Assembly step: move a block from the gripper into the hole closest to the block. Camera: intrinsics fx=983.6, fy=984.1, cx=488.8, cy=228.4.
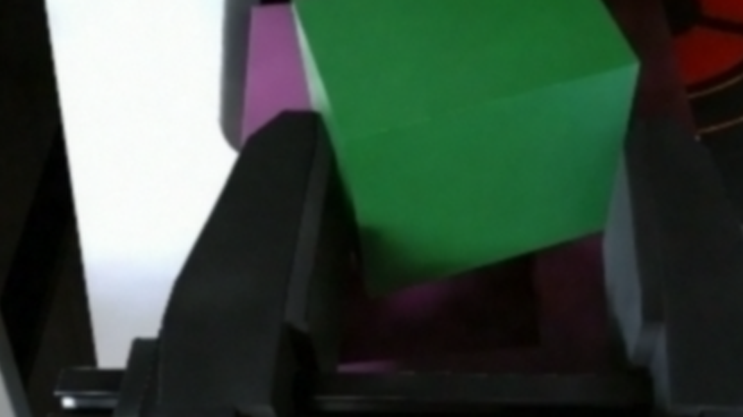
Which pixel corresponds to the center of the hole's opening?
[419, 281]
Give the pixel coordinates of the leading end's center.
[462, 198]
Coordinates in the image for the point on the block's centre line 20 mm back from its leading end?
[462, 114]
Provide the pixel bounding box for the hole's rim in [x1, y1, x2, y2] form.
[298, 201, 547, 368]
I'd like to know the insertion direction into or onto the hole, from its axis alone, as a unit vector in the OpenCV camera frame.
[0.05, 0.57, 0.82]
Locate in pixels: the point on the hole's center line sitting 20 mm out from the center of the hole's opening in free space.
[405, 216]
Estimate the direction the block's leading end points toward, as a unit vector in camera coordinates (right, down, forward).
[-0.02, 0.57, 0.82]
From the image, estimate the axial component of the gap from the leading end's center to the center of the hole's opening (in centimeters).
2.49
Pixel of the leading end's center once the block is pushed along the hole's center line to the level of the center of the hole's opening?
[472, 281]
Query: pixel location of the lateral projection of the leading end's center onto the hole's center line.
[402, 198]
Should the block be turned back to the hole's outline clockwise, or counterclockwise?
clockwise
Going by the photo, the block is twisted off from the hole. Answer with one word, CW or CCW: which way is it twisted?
CCW
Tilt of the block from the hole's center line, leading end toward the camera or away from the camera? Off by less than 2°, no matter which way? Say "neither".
neither
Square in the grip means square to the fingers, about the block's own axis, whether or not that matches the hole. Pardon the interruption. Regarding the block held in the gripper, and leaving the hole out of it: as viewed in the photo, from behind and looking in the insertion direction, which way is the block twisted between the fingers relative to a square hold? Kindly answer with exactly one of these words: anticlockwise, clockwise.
anticlockwise
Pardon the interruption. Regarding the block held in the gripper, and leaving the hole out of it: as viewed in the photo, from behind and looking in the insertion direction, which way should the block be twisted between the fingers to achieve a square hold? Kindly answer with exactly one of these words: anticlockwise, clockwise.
clockwise
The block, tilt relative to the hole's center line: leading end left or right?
Left
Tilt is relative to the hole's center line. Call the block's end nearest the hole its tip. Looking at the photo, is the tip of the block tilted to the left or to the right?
To the left.
